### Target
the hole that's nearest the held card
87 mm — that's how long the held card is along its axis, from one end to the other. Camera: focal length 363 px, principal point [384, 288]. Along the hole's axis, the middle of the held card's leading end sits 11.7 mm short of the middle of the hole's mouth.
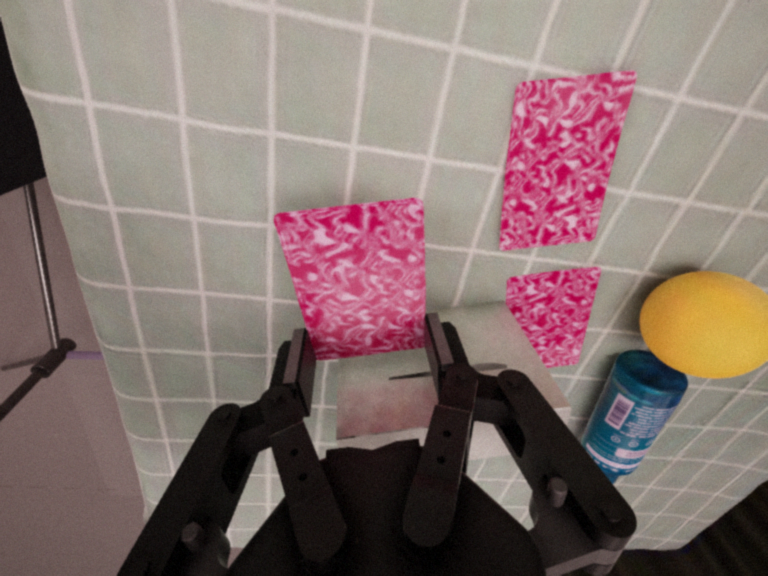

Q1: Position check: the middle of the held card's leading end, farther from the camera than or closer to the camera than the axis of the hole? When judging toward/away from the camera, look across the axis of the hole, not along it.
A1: farther
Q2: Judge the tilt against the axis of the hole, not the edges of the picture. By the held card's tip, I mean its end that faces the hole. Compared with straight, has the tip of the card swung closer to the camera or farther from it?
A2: farther
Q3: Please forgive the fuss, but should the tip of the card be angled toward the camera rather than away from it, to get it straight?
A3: Yes
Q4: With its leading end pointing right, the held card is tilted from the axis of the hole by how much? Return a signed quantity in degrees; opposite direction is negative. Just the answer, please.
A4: -1
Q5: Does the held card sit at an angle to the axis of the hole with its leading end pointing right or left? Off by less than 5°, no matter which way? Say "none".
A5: none
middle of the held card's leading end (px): [371, 354]
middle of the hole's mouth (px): [447, 370]
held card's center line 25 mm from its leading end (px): [366, 321]
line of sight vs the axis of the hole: 43°
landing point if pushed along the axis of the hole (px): [373, 370]
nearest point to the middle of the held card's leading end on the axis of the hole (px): [447, 354]
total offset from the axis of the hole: 39.1 mm
